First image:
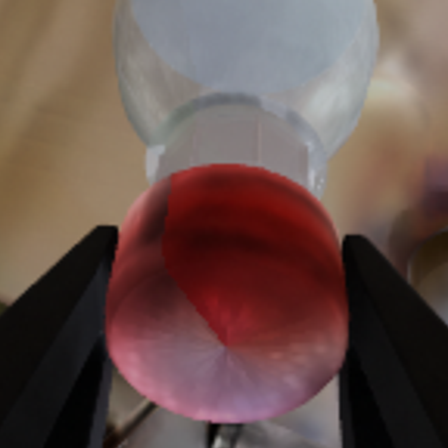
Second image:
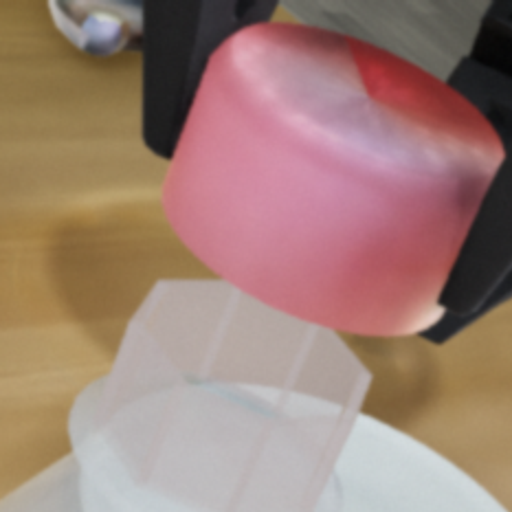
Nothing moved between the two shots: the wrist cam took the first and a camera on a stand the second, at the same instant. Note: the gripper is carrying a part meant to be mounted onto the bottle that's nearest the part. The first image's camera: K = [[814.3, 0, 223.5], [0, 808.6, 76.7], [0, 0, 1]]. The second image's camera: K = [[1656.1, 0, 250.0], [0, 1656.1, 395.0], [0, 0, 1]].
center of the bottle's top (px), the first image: [232, 226]
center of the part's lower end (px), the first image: [229, 254]
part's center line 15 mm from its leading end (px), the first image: [227, 334]
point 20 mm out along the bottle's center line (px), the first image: [226, 321]
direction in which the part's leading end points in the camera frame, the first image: [0.03, -0.50, 0.87]
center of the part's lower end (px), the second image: [306, 241]
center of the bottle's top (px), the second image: [252, 348]
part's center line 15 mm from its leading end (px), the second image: [362, 115]
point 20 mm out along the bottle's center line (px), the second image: [321, 186]
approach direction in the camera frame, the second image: [-0.34, 0.78, 0.52]
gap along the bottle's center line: 12 mm
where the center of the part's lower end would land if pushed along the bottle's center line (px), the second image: [267, 331]
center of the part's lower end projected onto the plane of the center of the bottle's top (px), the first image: [232, 203]

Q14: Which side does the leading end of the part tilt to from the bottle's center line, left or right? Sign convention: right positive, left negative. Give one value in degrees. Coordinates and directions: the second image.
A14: -1

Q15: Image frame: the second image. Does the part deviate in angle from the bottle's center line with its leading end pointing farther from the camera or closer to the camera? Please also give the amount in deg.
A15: 0°

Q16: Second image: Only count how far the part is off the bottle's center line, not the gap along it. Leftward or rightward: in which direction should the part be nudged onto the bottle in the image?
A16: Leftward

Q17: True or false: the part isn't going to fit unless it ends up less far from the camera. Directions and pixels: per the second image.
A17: True

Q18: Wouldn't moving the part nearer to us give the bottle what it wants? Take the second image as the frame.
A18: Yes
